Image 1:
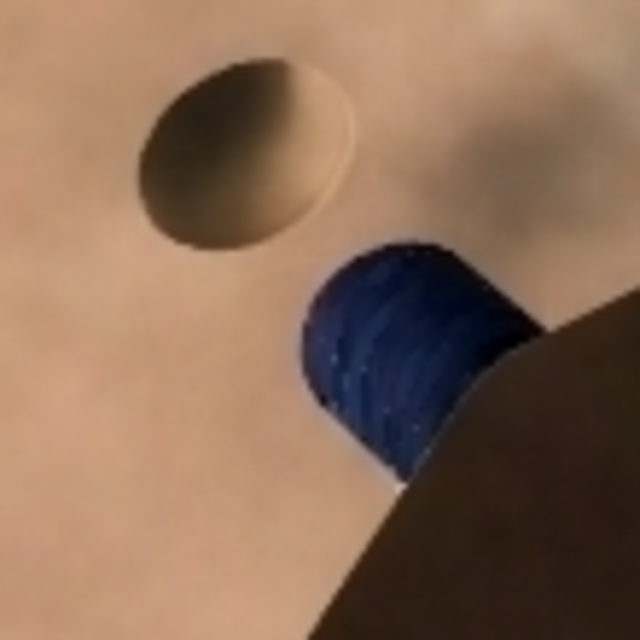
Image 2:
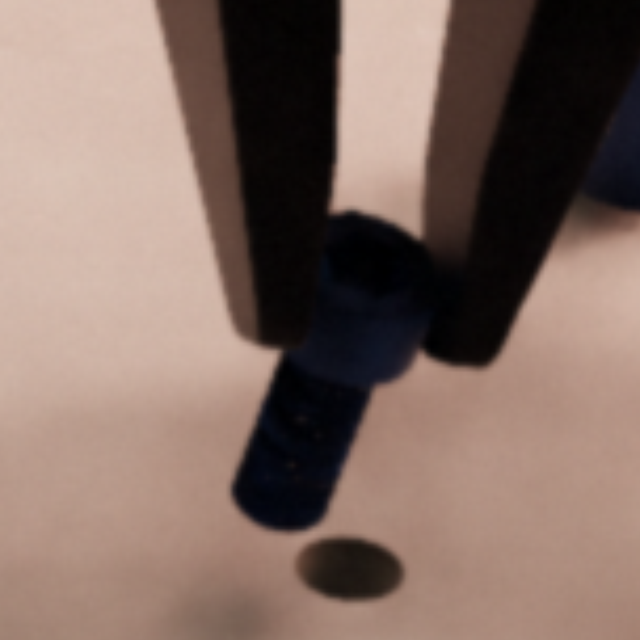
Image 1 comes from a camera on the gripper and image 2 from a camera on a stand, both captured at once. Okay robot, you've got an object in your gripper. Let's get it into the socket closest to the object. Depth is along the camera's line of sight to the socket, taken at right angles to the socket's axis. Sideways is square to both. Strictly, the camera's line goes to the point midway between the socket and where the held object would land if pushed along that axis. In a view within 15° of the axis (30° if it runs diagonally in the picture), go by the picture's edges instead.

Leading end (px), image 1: (389, 330)
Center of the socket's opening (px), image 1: (246, 158)
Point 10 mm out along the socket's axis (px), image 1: (336, 296)
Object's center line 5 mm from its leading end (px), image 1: (439, 376)
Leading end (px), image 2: (277, 501)
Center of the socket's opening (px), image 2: (348, 568)
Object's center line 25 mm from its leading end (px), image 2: (361, 289)
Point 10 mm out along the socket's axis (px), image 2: (361, 470)
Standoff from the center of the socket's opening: 6 mm
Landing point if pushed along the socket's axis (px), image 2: (270, 562)
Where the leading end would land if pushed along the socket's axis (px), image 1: (333, 245)
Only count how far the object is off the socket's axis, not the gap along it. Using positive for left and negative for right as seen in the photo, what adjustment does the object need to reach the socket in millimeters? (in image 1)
+1 mm
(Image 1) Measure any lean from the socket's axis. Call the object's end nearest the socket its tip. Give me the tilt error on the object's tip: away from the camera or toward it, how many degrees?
Away from the camera, 11°
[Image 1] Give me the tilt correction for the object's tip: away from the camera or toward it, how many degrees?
Toward the camera, 11°
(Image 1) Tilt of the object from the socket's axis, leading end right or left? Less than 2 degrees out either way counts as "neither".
Left
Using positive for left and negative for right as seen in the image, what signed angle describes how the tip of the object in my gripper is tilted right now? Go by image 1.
8°
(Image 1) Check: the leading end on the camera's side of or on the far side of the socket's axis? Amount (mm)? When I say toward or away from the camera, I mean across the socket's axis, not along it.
Far side, 7 mm
